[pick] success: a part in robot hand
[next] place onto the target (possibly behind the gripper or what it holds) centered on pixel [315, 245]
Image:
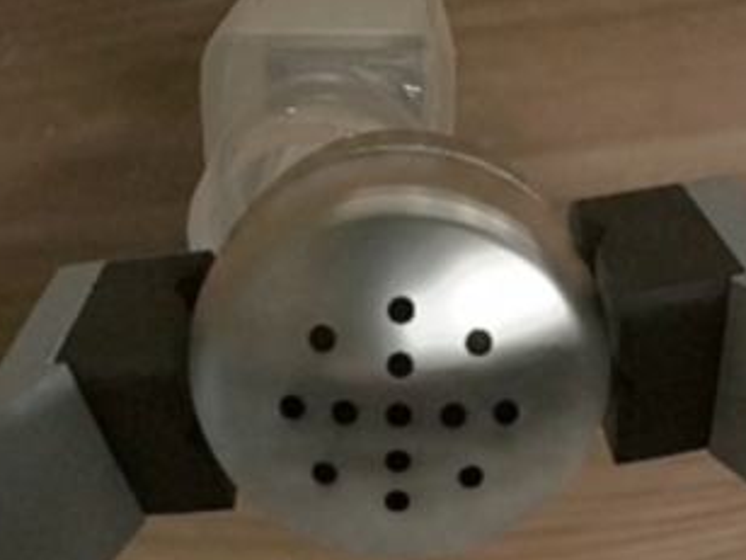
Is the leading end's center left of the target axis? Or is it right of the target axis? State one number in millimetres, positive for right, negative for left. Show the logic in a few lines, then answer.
Leading end at [401, 306], target at [315, 245]
Gap along the axis ≈ 18.1 mm
Pushed straight on, it lands at [396, 218]
Its miss has a component of 80.3 px right
Scale that way ≈ 8.76 px/mm
Offset = 80.3 / 8.76 = 9.2 mm
Answer: 9.2

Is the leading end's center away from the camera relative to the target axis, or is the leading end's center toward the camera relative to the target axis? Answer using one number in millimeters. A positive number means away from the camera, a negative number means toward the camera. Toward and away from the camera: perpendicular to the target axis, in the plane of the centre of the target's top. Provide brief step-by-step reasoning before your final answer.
Leading end at [401, 306], target at [315, 245]
Gap along the axis ≈ 18.1 mm
Pushed straight on, it lands at [396, 218]
Its miss has a component of 31.8 px toward the camera
Scale that way ≈ 7.76 px/mm
Offset = 31.8 / 7.76 = 4.1 mm
Answer: -4.1

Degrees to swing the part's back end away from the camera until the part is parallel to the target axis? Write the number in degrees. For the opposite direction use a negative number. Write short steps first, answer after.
Leading end at [401, 306]
20 mm back along its center line: [399, 399]
If it were straight, that would be at [410, 459]
The difference has a component of 53.8 px toward the camera
At about 10.52 px/mm, that's 53.8 / 10.52 = 5.1 mm
Its back end leans asin(5.1 / 20) = 15° that way, so its leading end points away from the camera
Answer: 15

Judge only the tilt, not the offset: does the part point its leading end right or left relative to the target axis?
right
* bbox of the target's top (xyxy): [187, 122, 444, 350]
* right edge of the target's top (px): [446, 252]
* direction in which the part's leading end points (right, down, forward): [-0.02, -0.16, 0.99]
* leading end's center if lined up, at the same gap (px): [301, 337]
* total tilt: 15°
